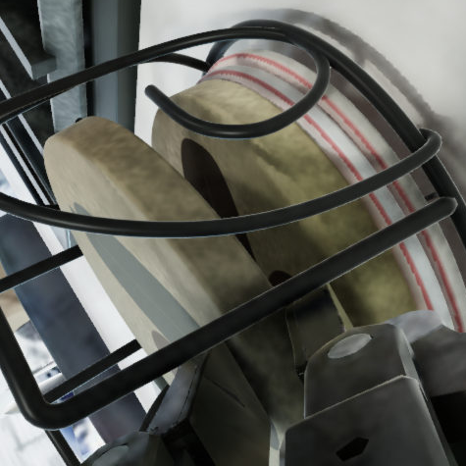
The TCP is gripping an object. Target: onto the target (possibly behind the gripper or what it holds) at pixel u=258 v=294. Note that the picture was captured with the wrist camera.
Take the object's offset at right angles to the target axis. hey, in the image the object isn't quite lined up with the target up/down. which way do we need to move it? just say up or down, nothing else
down
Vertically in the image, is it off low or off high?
High
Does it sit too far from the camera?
No.
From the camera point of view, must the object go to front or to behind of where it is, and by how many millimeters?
To behind, 3.4 mm
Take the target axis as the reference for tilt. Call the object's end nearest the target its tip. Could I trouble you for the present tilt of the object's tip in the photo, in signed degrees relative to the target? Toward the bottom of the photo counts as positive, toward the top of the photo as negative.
-5°
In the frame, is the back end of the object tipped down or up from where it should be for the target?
down
